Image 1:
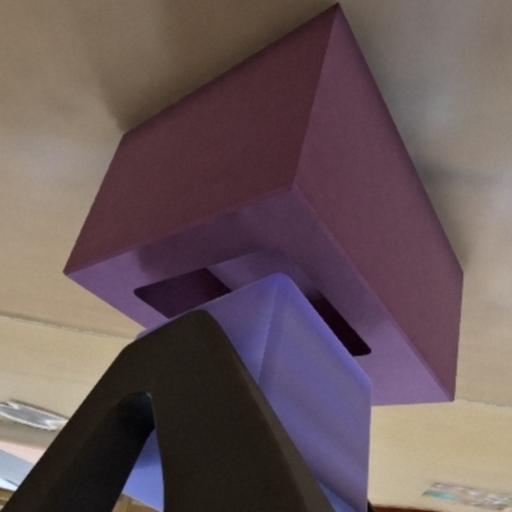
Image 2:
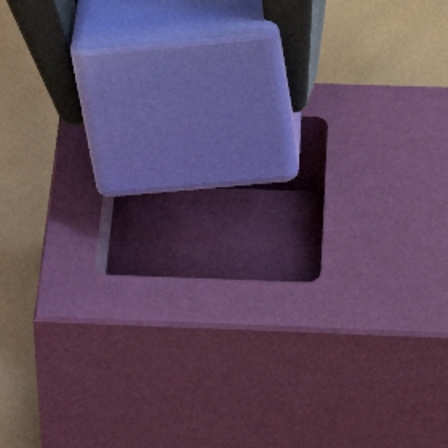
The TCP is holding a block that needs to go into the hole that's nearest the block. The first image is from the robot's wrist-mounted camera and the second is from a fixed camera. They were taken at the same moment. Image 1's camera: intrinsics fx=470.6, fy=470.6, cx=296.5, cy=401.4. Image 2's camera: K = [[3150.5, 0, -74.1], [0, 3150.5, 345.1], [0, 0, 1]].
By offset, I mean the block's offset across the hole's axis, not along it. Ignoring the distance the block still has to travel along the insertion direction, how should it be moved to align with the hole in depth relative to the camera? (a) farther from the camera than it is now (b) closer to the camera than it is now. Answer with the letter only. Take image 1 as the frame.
a

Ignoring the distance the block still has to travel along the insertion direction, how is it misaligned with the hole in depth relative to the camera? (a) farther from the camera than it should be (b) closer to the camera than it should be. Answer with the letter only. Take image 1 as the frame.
b

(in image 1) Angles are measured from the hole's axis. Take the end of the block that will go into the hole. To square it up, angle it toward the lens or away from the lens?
Toward the lens

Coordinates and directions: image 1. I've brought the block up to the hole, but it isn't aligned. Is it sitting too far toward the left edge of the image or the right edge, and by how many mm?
The right edge, 1.8 mm

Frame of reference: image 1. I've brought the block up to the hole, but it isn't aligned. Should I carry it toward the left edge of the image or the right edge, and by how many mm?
The left edge, 1.8 mm
